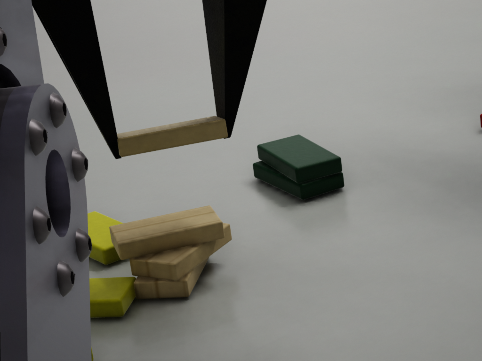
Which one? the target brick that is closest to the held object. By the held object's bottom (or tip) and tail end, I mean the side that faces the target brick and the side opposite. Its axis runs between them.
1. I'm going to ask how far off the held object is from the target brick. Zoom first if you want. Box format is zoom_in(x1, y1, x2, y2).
zoom_in(60, 50, 300, 290)
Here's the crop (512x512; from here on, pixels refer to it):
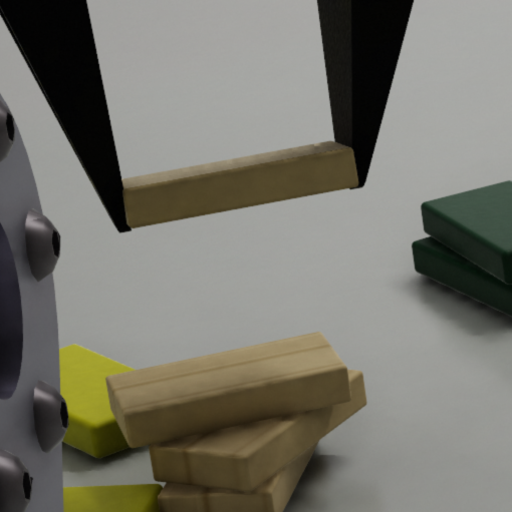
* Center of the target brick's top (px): [224, 370]
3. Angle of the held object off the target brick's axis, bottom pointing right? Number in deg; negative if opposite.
+1
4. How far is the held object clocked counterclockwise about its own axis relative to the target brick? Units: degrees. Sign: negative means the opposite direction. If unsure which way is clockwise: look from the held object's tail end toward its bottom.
-2
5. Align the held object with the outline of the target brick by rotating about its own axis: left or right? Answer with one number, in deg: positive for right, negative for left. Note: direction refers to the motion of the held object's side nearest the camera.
+2
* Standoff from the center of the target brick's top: 30.2 mm
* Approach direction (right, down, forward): [0.13, 0.94, 0.33]
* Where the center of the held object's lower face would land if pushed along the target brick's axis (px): [262, 365]
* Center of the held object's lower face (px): [237, 203]
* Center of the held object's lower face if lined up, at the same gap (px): [199, 208]
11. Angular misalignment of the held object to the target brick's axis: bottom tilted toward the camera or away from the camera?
Toward
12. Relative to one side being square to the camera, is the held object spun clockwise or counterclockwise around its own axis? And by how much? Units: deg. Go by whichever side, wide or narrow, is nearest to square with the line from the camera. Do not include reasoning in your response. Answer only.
Counterclockwise, 7°
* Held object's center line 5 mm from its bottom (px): [232, 174]
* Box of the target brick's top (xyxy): [103, 329, 349, 413]
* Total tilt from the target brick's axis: 12°
